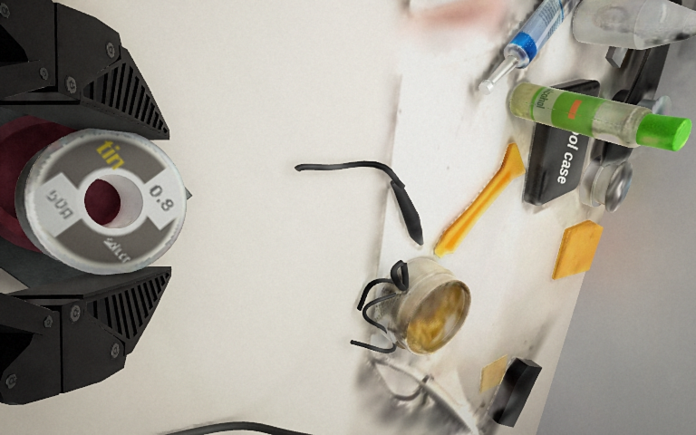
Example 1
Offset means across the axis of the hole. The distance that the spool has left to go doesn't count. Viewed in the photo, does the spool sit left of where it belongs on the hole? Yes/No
No

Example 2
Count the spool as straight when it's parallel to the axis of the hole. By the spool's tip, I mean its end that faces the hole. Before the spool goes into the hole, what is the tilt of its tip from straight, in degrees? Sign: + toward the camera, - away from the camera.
-17°

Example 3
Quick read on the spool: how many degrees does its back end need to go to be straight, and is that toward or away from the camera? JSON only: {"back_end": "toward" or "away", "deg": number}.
{"back_end": "away", "deg": 17}

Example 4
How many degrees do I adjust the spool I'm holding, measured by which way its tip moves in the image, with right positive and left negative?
11°

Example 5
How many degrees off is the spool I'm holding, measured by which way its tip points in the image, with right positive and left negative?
-11°

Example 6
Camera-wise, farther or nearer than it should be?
Farther

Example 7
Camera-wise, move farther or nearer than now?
Nearer
